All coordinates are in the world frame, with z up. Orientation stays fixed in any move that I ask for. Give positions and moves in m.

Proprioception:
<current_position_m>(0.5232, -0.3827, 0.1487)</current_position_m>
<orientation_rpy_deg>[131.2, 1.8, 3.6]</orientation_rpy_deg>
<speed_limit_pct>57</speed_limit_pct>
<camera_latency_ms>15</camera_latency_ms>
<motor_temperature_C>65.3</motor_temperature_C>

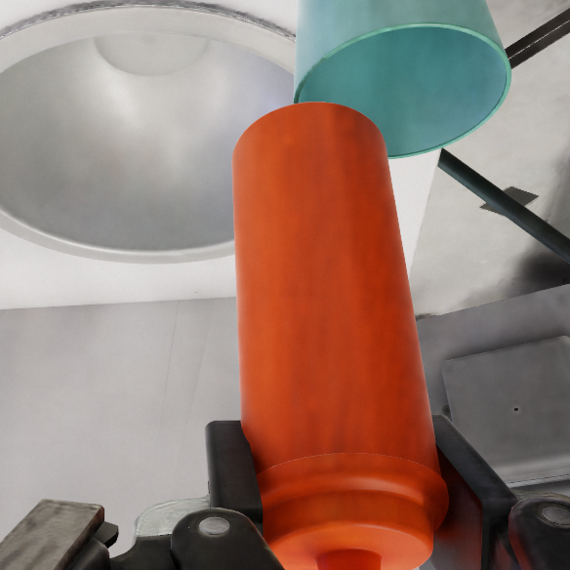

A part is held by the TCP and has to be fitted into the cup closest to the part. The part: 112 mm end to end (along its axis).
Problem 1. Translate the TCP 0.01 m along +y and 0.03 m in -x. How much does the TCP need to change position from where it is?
(-0.0300, 0.0100, 0.0000)
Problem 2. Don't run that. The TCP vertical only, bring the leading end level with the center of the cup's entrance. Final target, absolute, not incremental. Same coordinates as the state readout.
(0.5232, -0.3827, 0.1369)
